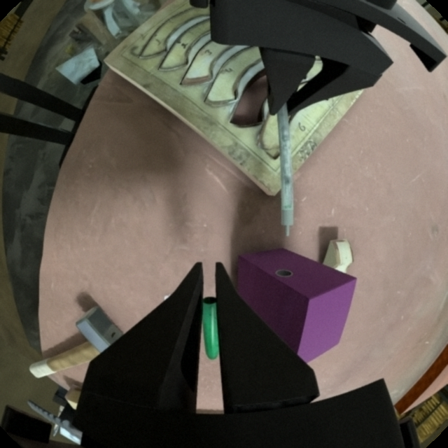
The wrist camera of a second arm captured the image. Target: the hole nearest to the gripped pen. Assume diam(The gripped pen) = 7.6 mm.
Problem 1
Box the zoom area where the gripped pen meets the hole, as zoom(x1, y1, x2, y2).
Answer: zoom(230, 170, 360, 300)
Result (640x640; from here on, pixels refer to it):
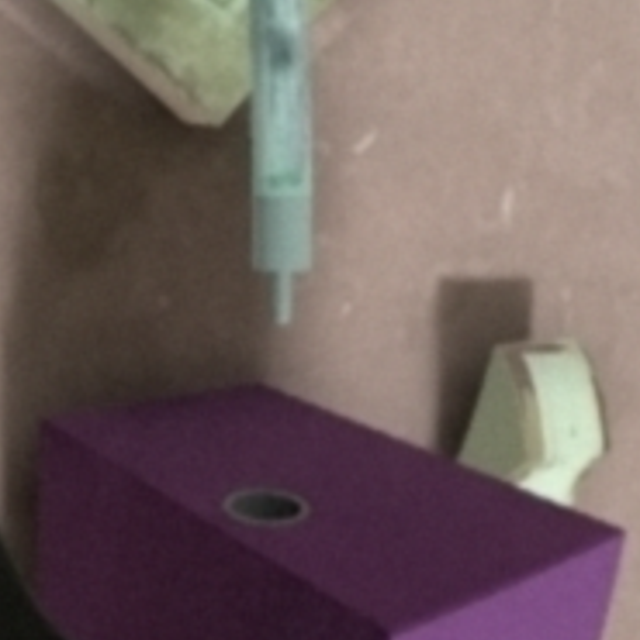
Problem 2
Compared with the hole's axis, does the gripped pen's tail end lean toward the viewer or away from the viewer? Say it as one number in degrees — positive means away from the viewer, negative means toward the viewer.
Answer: 6
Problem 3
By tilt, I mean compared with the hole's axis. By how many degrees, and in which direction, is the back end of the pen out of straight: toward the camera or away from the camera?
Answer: 6°, away from the camera
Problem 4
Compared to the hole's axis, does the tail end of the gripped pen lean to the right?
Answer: no
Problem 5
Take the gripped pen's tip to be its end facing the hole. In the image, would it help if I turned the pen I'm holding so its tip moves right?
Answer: No
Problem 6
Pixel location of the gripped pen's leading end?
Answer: (281, 324)
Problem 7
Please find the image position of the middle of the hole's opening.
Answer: (266, 506)
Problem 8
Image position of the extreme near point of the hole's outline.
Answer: (264, 521)
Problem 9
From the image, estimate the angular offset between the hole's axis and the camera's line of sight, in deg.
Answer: 67
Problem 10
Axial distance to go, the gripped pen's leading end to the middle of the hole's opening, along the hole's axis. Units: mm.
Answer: 25 mm
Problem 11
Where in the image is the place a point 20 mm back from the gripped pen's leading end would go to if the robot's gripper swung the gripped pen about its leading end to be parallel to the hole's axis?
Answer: (288, 168)
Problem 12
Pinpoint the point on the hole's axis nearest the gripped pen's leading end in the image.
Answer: (280, 324)
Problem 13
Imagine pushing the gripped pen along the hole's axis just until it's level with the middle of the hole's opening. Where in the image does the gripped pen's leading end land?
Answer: (267, 506)
